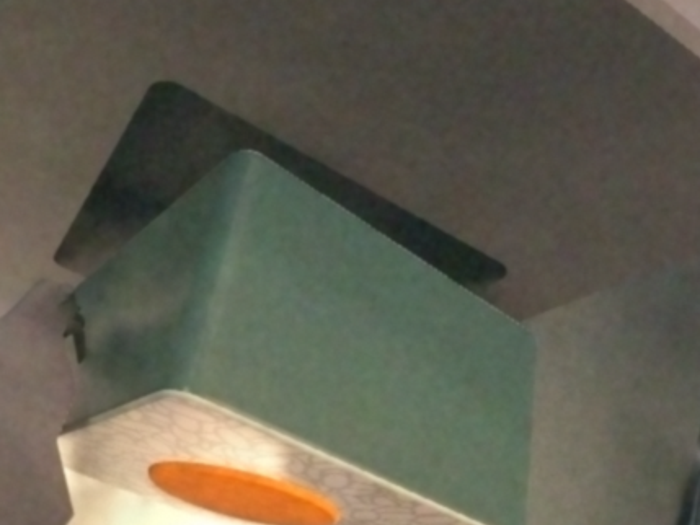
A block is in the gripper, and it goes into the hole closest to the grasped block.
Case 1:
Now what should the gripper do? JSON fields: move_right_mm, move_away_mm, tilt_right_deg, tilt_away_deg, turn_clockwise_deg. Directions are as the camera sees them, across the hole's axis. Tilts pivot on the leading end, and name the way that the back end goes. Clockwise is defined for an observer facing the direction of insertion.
{"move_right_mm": -4.8, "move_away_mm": 0.4, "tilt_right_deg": 0, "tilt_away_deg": 0, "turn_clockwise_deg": -6}
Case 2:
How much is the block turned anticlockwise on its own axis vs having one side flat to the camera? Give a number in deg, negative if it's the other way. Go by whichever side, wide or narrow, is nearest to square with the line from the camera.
-32.1
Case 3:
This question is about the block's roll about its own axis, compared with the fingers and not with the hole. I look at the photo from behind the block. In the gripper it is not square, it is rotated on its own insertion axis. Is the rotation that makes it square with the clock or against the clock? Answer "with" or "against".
with
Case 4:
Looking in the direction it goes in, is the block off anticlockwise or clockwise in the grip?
anticlockwise
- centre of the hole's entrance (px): (251, 266)
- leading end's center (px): (287, 303)
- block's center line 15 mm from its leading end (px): (257, 432)
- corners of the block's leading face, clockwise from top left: (75, 280), (246, 129), (548, 331), (308, 395)
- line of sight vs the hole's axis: 59.0°
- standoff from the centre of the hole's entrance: 0.0037 m
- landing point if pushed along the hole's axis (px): (293, 274)
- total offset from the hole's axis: 0.0048 m
